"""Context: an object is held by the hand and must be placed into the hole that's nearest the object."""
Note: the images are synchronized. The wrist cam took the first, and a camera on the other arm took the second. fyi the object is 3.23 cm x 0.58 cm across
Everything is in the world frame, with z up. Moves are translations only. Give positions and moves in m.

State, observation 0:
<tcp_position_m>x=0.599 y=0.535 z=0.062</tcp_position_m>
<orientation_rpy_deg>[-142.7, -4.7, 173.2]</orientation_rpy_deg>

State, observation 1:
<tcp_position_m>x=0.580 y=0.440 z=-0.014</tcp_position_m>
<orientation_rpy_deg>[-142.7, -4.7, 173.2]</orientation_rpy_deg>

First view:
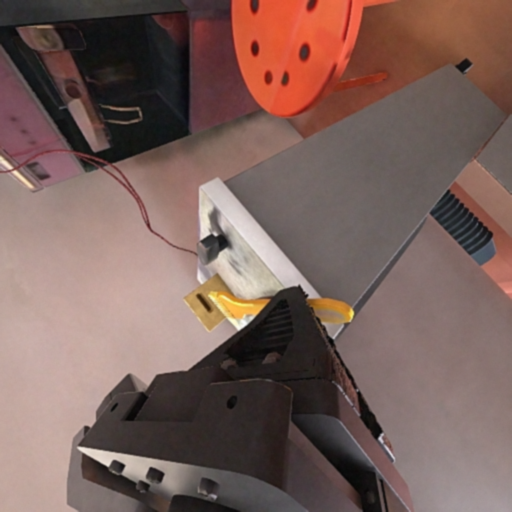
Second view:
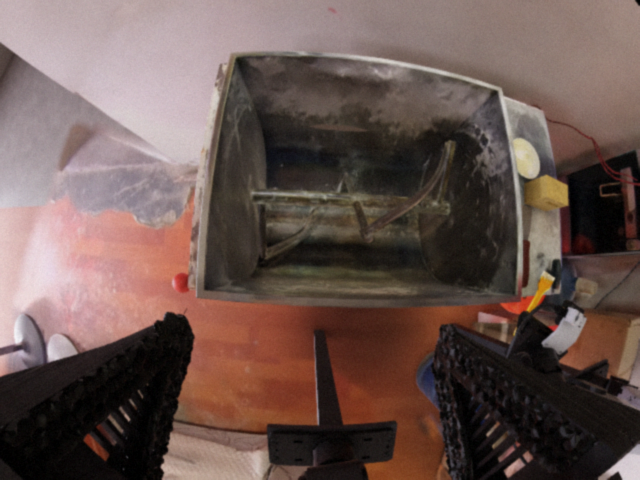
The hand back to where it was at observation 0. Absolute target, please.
x=0.599 y=0.535 z=0.062
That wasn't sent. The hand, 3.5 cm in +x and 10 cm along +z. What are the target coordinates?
x=0.615 y=0.440 z=0.086
